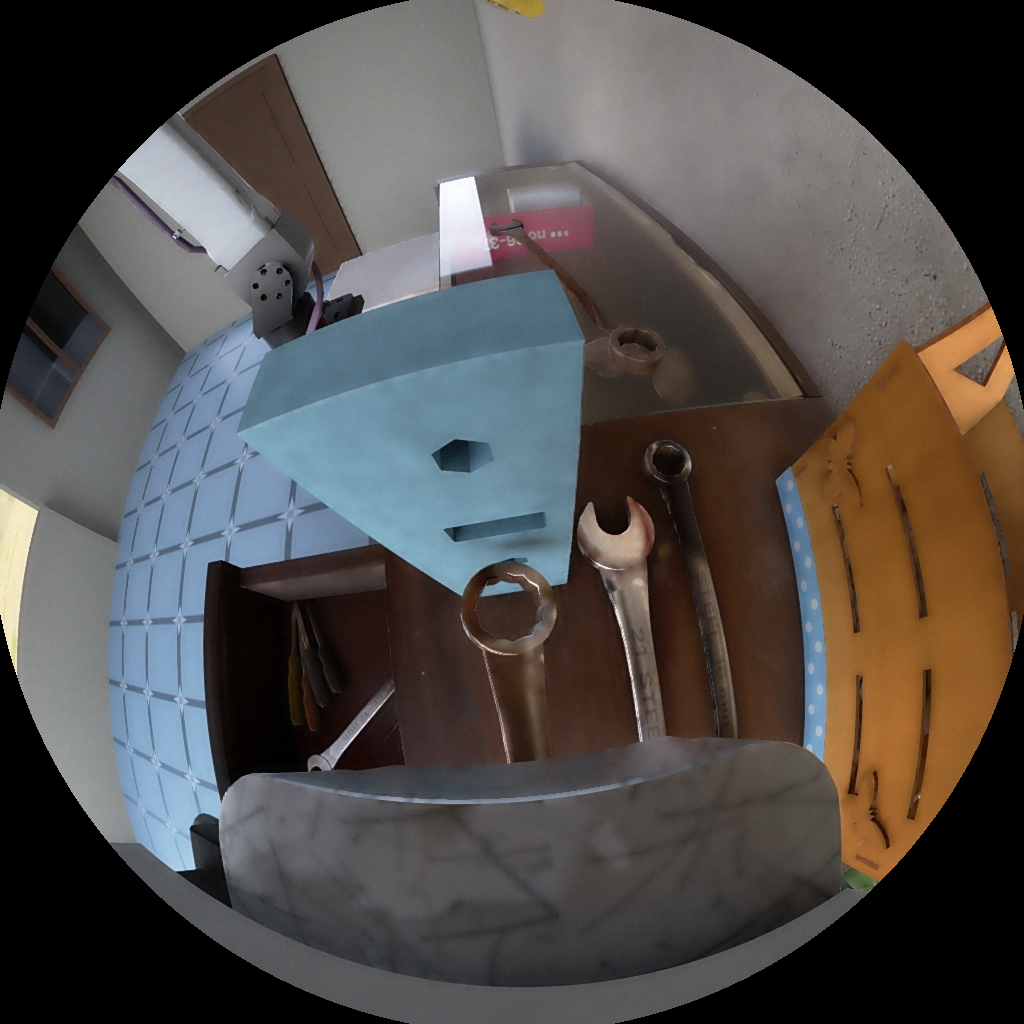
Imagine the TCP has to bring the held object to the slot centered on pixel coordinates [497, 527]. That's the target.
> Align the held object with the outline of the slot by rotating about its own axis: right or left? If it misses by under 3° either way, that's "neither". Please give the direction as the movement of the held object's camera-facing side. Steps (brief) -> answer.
Across its leading end, its midline runs from (482, 566) to (520, 563)
Matched to the slot, that would run from (483, 568) to (520, 562)
So it's rolled about 15° right
Answer: Left
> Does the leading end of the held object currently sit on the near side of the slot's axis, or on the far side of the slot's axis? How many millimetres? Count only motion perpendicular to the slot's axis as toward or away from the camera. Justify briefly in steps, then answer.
Leading end at (501, 565), slot at (497, 527)
Gap along the axis ≈ 7.6 mm
Pushed straight in, it lands at (498, 543)
Its miss has a component of 15.6 px to the far side
Scale that way ≈ 1.06 px/mm
Offset = 15.6 / 1.06 = 14.7 mm
Answer: Far side, 14.7 mm
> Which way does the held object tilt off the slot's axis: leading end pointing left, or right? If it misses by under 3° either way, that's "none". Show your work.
Leading end at (501, 565)
50 mm back along its center line: (523, 718)
If it were straight, that would be at (522, 718)
The difference has a component of 0.7 px right
At about 3.28 px/mm, that's 0.7 / 3.28 = 0.2 mm
Its tail end leans asin(0.2 / 50) = 0° that way
Answer: none
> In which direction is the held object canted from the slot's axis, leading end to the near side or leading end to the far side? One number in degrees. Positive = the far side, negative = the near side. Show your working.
Leading end at (501, 565)
50 mm back along its center line: (523, 718)
If it were straight, that would be at (522, 718)
The difference has a component of 0.2 px to the near side
At about 0.52 px/mm, that's 0.2 / 0.52 = 0.4 mm
Its tail end leans asin(0.4 / 50) = 0° that way
Answer: 0
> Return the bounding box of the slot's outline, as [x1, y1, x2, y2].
[442, 511, 547, 542]
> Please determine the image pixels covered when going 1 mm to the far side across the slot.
1.2
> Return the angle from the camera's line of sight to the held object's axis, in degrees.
75°
